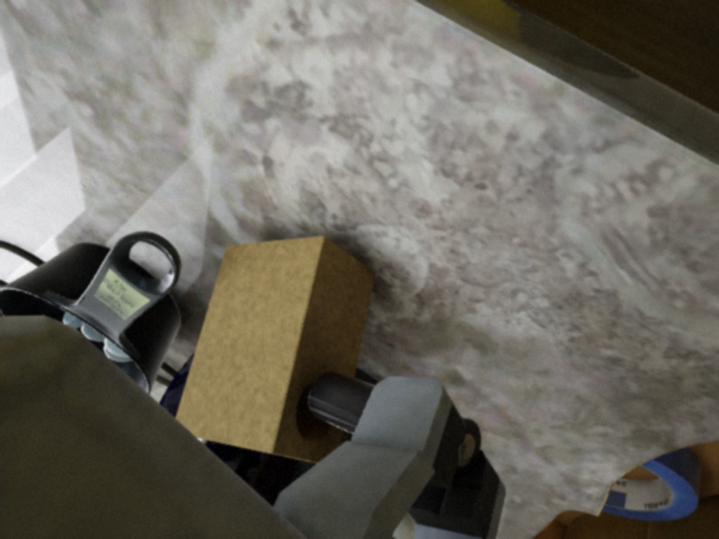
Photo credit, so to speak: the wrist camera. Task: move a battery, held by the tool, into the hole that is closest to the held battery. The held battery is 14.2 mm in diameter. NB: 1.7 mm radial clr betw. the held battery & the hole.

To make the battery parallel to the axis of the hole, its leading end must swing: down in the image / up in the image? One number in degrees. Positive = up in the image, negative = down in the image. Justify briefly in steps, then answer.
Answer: Leading end at (325, 394)
50 mm back along its center line: (467, 450)
If it were straight, that would be at (485, 412)
The difference has a component of 39.9 px down in the image
At about 4.41 px/mm, that's 39.9 / 4.41 = 9.0 mm
Its rear end leans asin(9.0 / 50) = 10° that way, so its leading end points up in the image
Final answer: -10

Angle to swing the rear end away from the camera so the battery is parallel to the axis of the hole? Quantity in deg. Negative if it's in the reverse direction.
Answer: 7

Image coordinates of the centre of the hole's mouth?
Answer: (316, 411)

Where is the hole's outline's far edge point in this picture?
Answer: (335, 413)

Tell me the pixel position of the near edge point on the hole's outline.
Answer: (296, 409)

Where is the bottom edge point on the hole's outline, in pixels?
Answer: (312, 442)

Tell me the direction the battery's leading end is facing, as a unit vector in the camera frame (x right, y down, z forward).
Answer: [-0.69, -0.10, 0.72]

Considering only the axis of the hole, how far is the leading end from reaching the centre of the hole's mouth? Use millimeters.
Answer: 2.1 mm

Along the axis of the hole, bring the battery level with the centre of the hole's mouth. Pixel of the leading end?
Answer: (320, 393)

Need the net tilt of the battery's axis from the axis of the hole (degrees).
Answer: 12°
